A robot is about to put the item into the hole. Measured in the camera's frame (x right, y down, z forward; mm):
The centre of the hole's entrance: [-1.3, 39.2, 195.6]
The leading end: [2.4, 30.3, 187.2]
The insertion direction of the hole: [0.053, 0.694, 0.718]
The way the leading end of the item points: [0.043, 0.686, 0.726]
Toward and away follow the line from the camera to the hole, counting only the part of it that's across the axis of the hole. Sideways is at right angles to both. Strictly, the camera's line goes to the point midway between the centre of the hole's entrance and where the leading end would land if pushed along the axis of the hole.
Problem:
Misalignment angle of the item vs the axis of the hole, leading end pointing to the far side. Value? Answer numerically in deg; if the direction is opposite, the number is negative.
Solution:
0.7
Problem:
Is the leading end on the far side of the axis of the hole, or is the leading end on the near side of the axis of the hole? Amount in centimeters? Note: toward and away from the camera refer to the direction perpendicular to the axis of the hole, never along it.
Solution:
0.0 cm
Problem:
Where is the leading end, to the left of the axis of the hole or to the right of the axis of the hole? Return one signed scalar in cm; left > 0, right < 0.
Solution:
-0.4
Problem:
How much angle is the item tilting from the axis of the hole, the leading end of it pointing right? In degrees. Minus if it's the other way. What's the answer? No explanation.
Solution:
-0.6
